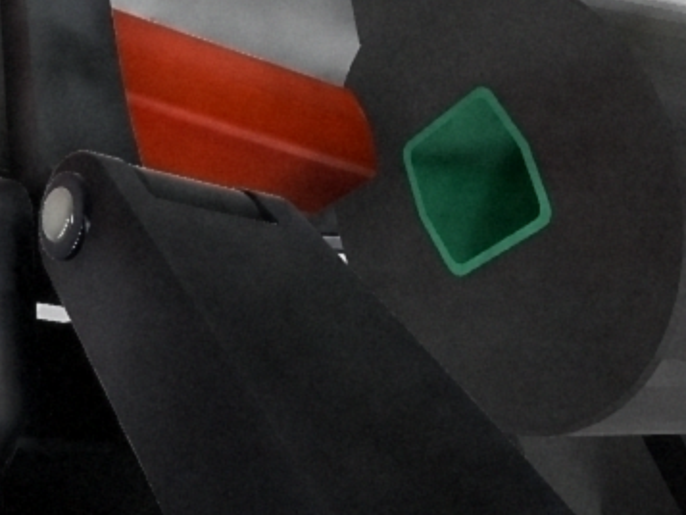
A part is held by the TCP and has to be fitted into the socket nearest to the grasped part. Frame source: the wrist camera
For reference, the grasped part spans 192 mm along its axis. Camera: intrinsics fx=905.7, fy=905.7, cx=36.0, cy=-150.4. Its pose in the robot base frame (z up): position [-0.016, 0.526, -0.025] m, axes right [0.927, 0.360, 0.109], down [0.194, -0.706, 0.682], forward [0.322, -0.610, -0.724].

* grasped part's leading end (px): (330, 151)
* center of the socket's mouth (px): (469, 180)
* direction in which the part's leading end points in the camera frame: [0.86, 0.35, 0.36]
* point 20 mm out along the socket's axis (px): (375, 171)
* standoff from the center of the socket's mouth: 18.0 mm
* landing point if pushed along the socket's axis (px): (410, 160)

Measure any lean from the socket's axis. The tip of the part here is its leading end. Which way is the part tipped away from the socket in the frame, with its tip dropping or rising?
dropping

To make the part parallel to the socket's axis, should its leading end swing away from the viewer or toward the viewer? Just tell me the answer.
toward

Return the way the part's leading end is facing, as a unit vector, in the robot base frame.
[0.98, -0.16, 0.07]

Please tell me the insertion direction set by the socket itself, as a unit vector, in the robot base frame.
[1.00, 0.00, 0.00]

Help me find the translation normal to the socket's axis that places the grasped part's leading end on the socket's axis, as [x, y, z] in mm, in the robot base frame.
[0.0, 10.4, 9.3]

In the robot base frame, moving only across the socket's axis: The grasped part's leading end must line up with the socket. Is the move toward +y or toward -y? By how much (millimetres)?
+y, 10.4 mm

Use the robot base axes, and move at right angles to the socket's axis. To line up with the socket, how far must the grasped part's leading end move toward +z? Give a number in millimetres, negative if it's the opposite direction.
9.3

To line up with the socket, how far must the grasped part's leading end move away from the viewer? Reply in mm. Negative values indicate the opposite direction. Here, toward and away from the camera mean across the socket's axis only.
-13.7

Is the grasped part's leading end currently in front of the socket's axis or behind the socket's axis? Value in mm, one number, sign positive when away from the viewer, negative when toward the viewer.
13.7
